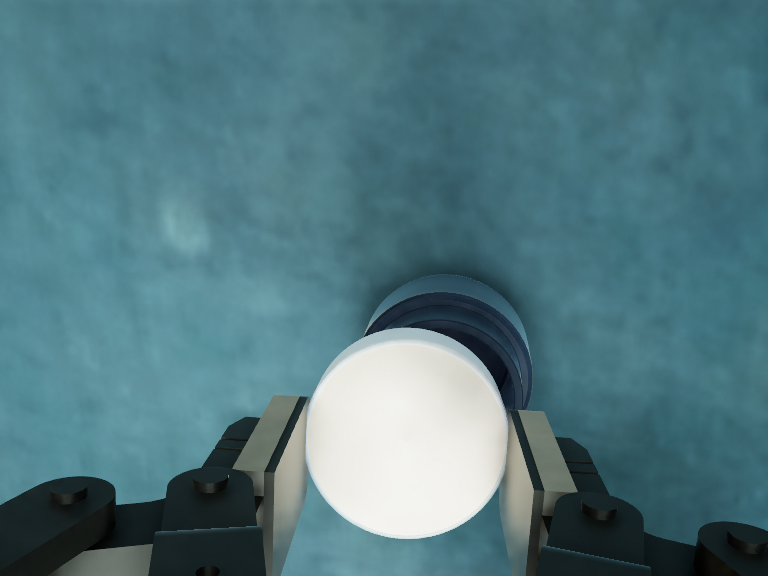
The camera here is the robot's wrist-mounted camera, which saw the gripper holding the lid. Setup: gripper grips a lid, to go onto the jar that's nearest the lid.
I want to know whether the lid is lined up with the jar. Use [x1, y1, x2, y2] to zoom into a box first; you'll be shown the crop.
[160, 176, 560, 576]
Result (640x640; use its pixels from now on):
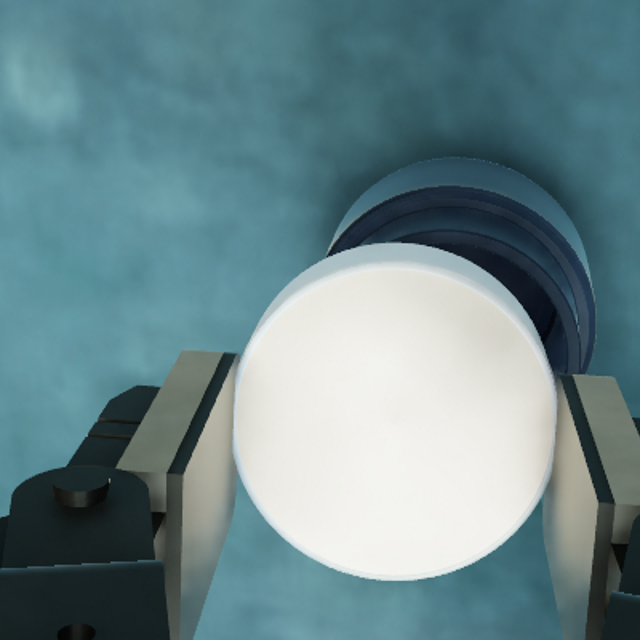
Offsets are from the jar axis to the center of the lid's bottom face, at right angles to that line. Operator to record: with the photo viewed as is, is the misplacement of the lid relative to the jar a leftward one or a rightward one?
Leftward
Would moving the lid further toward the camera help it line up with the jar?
Yes
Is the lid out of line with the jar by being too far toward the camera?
No
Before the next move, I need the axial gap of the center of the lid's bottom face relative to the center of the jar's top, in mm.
10.6
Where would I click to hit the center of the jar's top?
[447, 355]
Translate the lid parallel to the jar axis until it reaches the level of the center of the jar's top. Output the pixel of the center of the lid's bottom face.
[402, 362]
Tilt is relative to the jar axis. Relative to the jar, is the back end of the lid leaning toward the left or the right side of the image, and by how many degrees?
Toward the right side, 3 degrees
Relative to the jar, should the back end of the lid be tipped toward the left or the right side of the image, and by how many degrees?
Toward the left side, 3 degrees
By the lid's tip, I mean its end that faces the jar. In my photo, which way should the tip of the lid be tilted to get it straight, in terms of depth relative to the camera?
Toward the camera
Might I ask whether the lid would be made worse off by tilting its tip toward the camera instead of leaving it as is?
No
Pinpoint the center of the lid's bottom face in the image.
[395, 394]
